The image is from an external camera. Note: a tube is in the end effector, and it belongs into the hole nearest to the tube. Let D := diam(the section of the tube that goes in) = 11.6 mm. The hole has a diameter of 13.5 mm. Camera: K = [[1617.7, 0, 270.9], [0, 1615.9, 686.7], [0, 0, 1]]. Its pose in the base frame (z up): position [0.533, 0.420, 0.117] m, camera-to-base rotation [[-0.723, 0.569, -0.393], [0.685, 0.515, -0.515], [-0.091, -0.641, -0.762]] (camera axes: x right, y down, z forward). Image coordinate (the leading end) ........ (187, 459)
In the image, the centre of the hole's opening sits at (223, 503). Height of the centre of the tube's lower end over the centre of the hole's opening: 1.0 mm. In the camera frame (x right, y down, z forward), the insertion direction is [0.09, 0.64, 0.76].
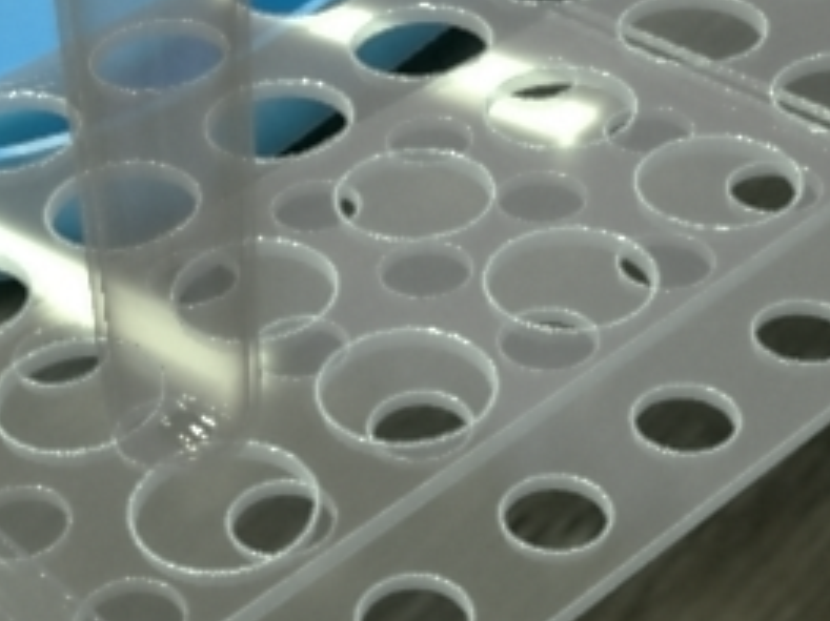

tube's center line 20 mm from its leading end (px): (169, 224)
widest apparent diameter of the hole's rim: 183 px
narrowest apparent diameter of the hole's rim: 125 px
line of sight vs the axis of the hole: 47°
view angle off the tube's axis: 51°
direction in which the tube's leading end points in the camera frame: [0.02, 0.69, 0.73]
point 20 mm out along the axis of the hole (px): (188, 280)
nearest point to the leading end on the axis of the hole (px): (221, 493)

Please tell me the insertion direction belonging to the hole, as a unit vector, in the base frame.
[0.00, 0.00, -1.00]

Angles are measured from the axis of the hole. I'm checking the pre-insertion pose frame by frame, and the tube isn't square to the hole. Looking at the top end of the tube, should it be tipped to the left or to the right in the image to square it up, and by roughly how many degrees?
To the left, about 4°

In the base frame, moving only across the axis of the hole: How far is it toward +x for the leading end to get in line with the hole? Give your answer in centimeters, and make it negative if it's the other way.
0.1

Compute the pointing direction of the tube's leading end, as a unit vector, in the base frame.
[0.09, -0.01, -1.00]

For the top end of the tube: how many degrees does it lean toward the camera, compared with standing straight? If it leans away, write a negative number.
-3°

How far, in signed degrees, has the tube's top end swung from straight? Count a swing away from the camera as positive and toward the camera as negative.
+3°

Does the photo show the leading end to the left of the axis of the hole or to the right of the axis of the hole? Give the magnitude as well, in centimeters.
0.2 cm left

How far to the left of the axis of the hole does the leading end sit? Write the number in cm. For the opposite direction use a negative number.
0.2

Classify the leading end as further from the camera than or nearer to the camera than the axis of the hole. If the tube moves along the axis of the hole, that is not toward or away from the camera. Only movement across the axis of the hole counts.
further

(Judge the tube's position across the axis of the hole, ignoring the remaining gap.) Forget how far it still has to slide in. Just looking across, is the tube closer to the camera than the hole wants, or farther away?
farther away
